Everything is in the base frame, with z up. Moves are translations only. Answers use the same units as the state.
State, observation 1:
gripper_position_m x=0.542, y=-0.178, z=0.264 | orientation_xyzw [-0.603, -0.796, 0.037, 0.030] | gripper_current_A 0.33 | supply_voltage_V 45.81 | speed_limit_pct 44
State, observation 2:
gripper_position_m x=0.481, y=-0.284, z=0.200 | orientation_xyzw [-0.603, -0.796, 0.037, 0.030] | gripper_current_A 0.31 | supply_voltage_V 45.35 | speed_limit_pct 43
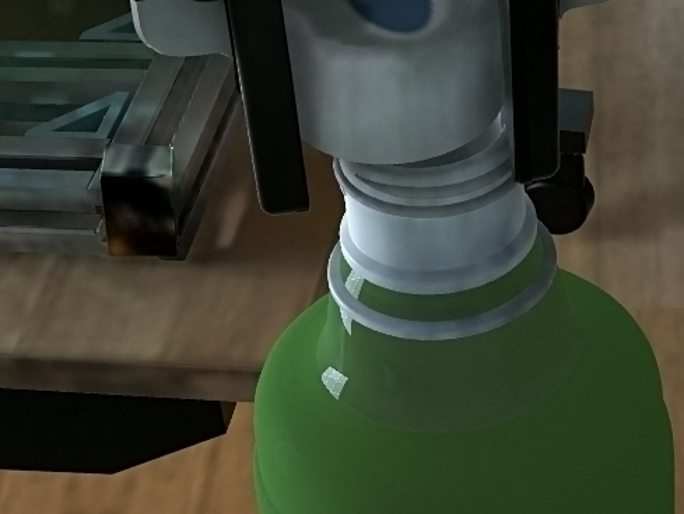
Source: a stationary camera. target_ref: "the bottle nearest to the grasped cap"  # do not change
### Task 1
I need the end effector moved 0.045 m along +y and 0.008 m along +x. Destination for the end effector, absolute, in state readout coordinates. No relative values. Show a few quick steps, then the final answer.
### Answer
Now at x=0.481, y=-0.284, z=0.200
Move by x=0.008, y=0.045, z=0.000
x: 0.481 + 0.008 = 0.489
y: -0.284 + 0.045 = -0.239
z: 0.200 + 0.000 = 0.200
So: x=0.489, y=-0.239, z=0.200
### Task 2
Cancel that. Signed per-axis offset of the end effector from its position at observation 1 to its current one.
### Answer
x=-0.061, y=-0.106, z=-0.064
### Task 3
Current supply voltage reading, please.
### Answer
45.35 V
